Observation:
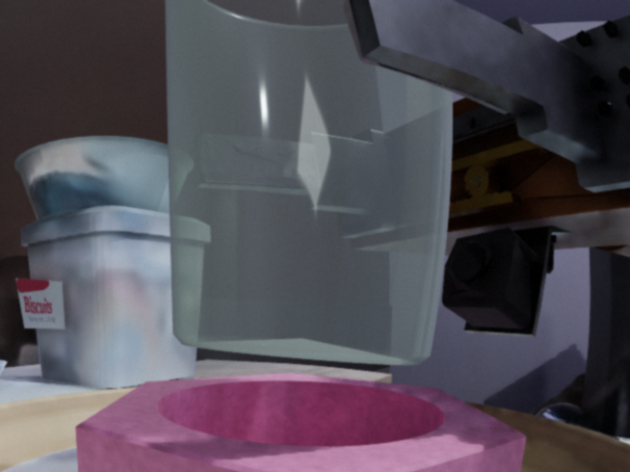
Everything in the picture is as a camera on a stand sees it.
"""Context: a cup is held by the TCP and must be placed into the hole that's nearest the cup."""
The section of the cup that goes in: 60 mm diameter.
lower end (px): (301, 352)
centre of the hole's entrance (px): (301, 403)
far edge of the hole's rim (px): (301, 381)
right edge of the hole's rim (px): (439, 408)
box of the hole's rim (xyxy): [156, 380, 444, 446]
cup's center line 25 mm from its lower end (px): (307, 239)
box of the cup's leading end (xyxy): [175, 342, 425, 367]
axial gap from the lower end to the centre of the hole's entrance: 11 mm
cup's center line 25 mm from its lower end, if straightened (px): (301, 238)
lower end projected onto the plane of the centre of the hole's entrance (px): (299, 404)
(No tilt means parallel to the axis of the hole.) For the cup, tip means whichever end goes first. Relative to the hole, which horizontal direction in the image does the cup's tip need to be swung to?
Right
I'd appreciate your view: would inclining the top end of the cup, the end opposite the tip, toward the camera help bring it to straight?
Yes
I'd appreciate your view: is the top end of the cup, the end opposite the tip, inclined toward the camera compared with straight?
No
